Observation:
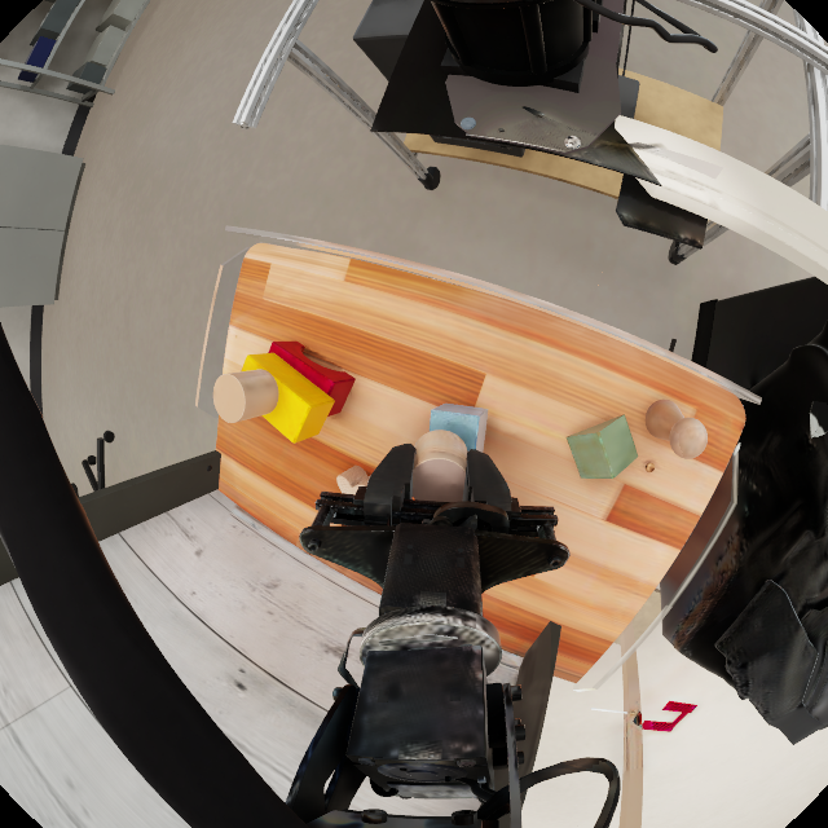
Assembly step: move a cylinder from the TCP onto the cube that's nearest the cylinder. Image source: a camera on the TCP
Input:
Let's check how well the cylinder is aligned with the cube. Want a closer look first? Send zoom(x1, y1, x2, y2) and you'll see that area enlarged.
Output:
zoom(380, 380, 510, 510)
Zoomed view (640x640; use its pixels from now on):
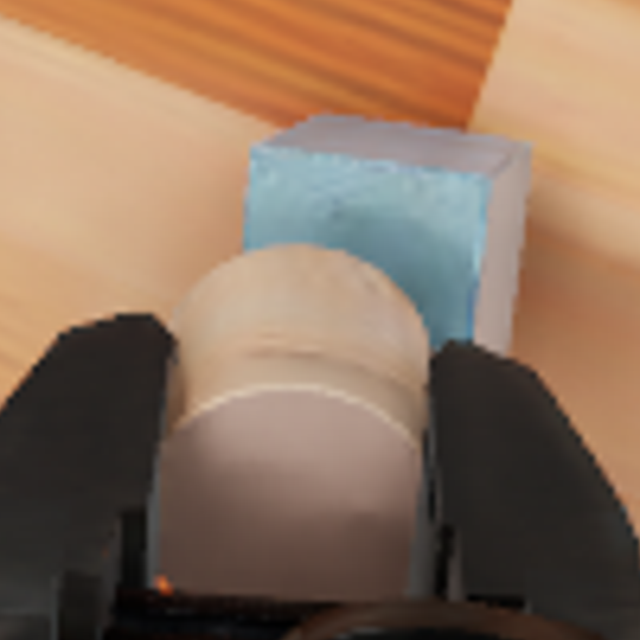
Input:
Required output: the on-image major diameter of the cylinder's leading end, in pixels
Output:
268
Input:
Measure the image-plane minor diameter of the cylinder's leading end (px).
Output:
234
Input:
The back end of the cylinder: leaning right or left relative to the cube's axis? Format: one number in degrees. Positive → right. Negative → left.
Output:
+16
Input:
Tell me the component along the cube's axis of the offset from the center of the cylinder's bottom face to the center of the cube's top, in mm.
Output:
19
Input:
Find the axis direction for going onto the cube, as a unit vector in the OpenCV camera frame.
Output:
[0.36, -0.17, 0.92]
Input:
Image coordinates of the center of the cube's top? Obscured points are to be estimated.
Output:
(355, 286)
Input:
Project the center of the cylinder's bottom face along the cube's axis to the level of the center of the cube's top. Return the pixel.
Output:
(344, 319)
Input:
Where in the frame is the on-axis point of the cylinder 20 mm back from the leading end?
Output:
(291, 461)
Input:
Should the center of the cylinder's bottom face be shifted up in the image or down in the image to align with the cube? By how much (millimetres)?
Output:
4 mm up
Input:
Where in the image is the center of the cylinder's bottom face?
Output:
(296, 363)
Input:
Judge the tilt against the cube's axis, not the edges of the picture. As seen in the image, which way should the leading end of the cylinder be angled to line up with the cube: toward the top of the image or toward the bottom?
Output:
bottom
